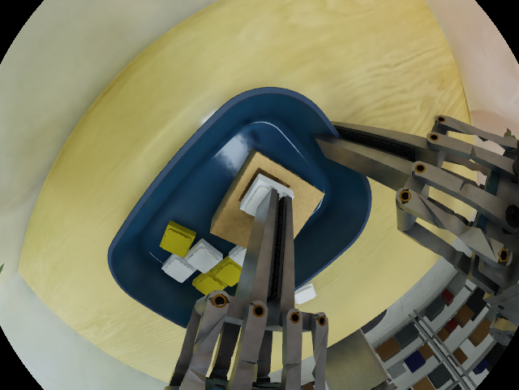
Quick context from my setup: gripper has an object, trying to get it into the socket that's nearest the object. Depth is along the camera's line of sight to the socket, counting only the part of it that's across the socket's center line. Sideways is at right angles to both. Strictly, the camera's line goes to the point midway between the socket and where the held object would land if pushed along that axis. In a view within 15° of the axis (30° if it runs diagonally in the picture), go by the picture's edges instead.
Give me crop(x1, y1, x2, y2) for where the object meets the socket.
crop(220, 140, 320, 240)
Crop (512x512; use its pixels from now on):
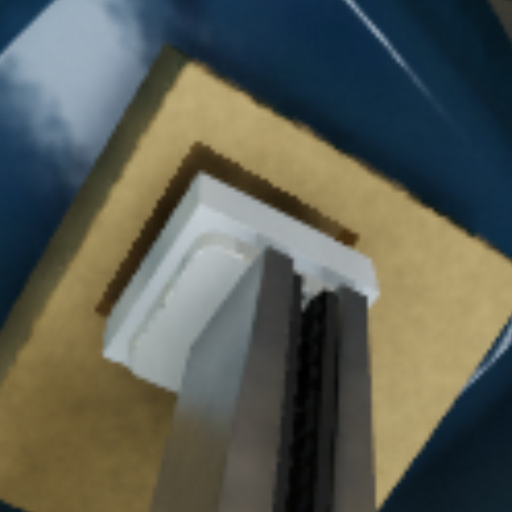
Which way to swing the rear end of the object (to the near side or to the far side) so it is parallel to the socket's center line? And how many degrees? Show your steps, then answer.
Leading end at (237, 289)
10 mm back along its center line: (238, 327)
If it were straight, that would be at (248, 311)
The difference has a component of 10.2 px to the far side
At about 6.09 px/mm, that's 10.2 / 6.09 = 1.7 mm
Its rear end leans asin(1.7 / 10) = 10° that way, so its leading end points to the near side
So: 10 deg to the near side
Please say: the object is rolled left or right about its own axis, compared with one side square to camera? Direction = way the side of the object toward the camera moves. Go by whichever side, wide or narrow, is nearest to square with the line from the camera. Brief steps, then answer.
Across its leading end, its midline runs from (150, 248) to (318, 328)
Square to the camera, that would run from (139, 293) to (334, 285)
So it's rolled about 32° right
So: Right
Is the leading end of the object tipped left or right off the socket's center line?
Right
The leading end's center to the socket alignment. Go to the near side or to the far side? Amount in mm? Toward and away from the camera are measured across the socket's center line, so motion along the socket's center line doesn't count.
0.1 mm to the near side
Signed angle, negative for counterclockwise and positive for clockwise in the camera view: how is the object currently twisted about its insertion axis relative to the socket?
-3°
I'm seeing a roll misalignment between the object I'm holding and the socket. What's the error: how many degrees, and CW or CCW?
3° CCW
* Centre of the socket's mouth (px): (228, 273)
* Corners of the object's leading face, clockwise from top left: (199, 170), (372, 258), (269, 391), (106, 319)
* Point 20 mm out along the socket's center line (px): (251, 316)
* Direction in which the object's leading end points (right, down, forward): [0.01, -0.57, 0.82]
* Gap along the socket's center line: 7.8 mm
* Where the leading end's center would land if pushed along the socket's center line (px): (228, 273)
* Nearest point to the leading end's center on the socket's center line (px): (236, 289)
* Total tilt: 17 deg
